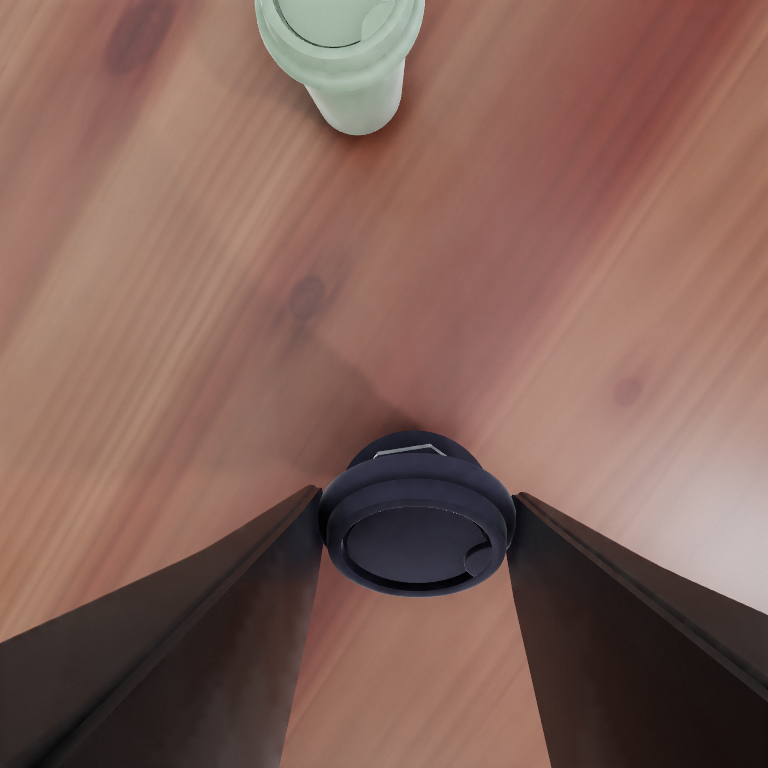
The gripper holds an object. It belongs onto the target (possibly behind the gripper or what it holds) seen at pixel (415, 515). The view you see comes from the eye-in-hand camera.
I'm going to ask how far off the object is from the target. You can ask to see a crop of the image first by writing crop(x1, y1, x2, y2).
crop(270, 340, 590, 660)
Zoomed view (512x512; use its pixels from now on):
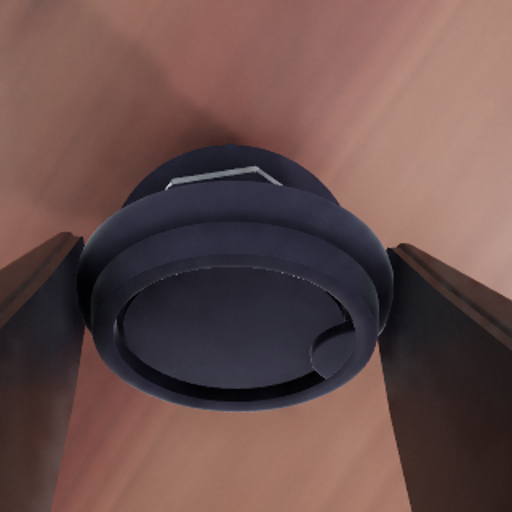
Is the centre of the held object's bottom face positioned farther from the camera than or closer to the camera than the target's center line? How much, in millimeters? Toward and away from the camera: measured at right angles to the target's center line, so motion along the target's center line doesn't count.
Closer, 4.3 mm
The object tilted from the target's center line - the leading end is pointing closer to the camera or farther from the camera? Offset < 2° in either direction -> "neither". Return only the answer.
Closer
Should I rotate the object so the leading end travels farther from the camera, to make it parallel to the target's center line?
Yes
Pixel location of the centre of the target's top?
(232, 280)
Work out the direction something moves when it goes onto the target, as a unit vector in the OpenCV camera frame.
[0.07, -0.06, 1.00]
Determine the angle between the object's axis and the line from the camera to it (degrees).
55°
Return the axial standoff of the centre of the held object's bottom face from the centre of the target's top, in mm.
14.8 mm
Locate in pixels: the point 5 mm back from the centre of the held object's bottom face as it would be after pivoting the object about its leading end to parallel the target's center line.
(232, 302)
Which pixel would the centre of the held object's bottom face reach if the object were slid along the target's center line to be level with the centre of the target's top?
(232, 248)
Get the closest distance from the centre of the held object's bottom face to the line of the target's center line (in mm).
4.3 mm
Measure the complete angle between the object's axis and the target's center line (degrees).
35°
